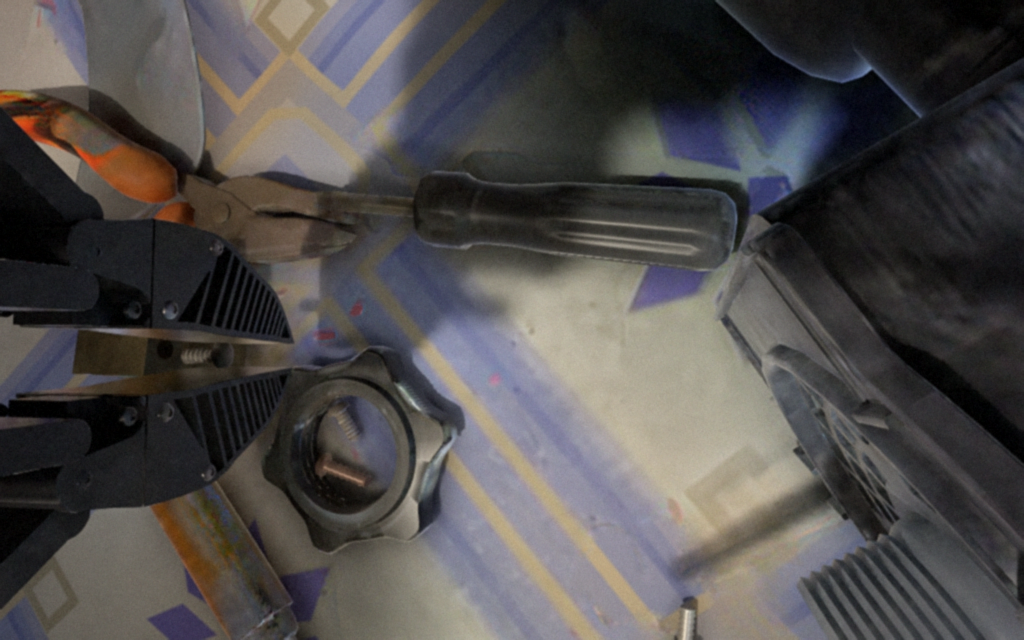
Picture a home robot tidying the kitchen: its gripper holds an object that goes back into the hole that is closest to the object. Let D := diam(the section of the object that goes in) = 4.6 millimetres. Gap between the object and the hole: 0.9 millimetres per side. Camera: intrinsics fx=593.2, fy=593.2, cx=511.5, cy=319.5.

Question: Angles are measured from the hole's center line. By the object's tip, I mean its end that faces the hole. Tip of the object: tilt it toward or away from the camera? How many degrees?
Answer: Away, 5°
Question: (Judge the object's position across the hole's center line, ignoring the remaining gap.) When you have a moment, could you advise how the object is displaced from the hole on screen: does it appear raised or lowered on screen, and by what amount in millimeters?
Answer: Lowered, 2 mm
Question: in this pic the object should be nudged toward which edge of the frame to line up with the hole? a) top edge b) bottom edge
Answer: a
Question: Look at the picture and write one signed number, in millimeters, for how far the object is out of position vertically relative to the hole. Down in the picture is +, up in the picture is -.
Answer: +2 mm
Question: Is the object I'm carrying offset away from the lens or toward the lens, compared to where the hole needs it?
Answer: It's offset toward the lens.
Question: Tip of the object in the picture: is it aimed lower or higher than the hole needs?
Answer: lower
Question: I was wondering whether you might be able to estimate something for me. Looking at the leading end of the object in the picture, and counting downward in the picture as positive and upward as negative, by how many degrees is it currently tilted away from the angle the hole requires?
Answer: +3°
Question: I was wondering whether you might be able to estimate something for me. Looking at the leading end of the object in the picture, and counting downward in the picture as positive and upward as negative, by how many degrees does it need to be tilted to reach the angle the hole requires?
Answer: -3°
